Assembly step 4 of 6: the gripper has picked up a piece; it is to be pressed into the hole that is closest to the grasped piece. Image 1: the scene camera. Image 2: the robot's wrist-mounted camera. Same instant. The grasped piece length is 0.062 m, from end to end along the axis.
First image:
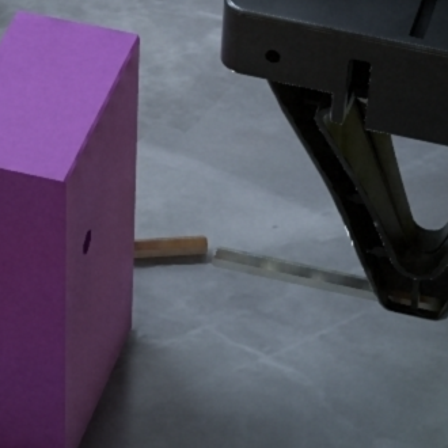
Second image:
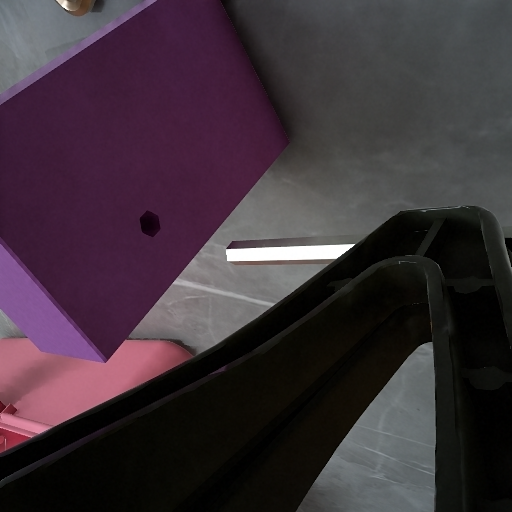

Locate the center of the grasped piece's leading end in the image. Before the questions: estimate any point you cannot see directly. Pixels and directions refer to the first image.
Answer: (214,255)

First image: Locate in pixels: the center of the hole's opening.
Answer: (87,242)

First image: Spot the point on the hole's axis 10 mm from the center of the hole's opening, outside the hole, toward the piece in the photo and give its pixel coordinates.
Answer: (133,252)

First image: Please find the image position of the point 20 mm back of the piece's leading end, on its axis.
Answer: (310,276)

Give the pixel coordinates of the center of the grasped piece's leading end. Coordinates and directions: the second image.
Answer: (231,253)

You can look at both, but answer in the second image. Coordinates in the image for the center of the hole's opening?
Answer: (150,223)

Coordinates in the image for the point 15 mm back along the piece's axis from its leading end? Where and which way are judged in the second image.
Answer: (297,251)

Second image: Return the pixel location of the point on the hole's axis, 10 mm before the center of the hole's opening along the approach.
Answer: (179,220)

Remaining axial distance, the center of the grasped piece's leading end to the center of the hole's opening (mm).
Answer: 28 mm

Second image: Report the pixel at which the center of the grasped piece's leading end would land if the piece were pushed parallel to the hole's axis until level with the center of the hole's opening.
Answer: (139,256)

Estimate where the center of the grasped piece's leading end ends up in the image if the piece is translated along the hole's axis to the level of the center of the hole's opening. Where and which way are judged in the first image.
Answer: (82,226)

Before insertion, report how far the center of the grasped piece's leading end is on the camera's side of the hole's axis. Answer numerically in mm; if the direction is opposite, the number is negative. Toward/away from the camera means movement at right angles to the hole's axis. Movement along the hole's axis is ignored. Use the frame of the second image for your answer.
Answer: 4
